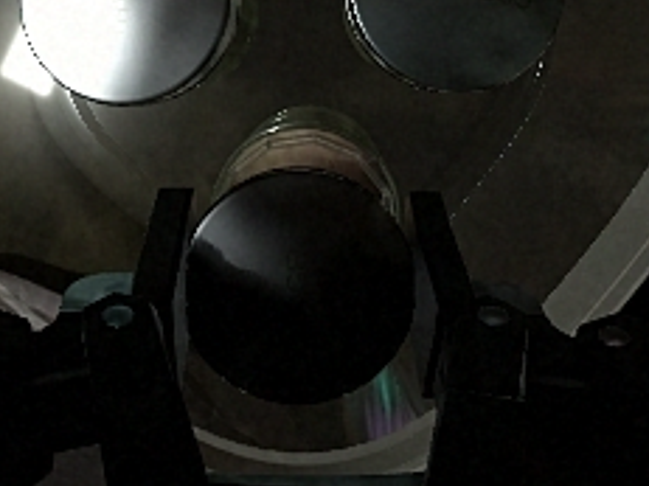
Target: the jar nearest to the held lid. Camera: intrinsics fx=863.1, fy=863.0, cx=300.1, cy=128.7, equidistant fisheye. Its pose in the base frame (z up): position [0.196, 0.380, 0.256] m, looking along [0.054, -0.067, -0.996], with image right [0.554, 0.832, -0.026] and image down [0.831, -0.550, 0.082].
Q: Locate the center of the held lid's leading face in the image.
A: (298, 279)
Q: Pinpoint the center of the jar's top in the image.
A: (303, 230)
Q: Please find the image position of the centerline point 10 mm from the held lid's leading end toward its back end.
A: (297, 287)
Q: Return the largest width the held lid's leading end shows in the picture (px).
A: 227 px
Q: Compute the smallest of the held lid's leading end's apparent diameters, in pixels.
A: 222 px
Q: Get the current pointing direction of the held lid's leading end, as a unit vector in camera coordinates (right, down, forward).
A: [0.01, 0.04, 1.00]
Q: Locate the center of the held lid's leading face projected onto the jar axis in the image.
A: (302, 235)
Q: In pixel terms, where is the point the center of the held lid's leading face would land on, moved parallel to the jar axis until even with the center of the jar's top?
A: (299, 274)
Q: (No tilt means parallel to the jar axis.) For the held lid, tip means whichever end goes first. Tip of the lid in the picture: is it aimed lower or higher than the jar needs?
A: lower
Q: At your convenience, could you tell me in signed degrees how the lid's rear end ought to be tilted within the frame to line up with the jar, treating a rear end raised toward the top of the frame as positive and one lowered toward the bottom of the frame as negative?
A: -7°
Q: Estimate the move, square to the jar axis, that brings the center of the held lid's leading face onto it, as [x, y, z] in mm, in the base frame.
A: [-7.0, 5.7, 0.0]
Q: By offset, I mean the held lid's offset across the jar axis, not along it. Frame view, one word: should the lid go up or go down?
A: up
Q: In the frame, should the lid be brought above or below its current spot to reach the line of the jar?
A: Above
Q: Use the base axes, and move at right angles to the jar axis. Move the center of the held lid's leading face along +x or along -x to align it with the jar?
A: -x
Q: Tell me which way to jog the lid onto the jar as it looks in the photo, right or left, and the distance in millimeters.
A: Right, 0.9 millimeters
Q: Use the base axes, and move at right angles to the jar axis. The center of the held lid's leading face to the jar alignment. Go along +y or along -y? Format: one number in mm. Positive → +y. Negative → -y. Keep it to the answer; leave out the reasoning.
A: 5.7
